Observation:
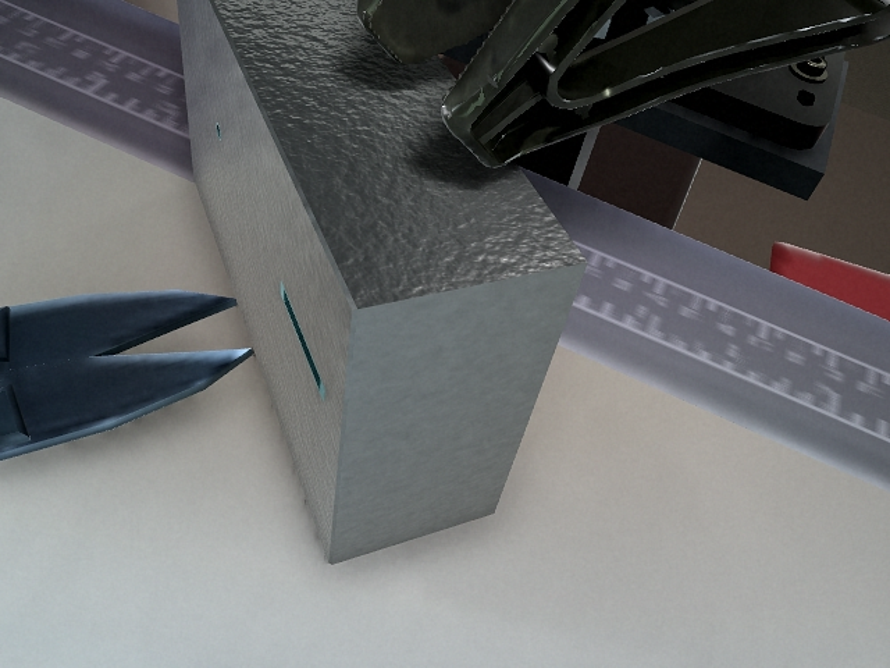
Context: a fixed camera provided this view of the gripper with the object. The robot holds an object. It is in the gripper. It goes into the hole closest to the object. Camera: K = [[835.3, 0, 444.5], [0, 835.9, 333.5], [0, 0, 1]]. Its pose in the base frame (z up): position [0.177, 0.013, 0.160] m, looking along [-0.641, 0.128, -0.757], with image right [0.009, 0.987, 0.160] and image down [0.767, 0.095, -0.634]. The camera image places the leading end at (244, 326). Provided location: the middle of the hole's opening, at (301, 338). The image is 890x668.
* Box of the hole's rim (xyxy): [283, 288, 320, 391]
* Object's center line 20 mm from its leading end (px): (110, 356)
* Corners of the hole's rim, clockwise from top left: (284, 288), (320, 379), (320, 391), (283, 300)
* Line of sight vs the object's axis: 83 deg
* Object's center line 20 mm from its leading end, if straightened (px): (109, 353)
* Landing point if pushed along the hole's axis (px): (307, 313)
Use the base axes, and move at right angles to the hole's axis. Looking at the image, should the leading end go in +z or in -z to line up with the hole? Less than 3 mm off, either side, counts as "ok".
-z
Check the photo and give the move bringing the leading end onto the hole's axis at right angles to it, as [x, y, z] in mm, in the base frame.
[-2.4, -1.0, -9.4]
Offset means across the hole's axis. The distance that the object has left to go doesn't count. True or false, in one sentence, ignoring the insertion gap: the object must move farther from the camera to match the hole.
True, it must move farther from the camera.
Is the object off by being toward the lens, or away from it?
Toward the lens, 9.0 mm.
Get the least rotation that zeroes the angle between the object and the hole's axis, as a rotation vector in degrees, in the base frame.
[-2, -1, 0]
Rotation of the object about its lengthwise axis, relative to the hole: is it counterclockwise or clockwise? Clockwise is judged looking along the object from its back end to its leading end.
Clockwise
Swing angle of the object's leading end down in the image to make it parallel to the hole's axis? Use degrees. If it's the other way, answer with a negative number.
1
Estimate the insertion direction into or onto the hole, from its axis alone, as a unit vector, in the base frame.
[-0.38, 0.93, 0.00]
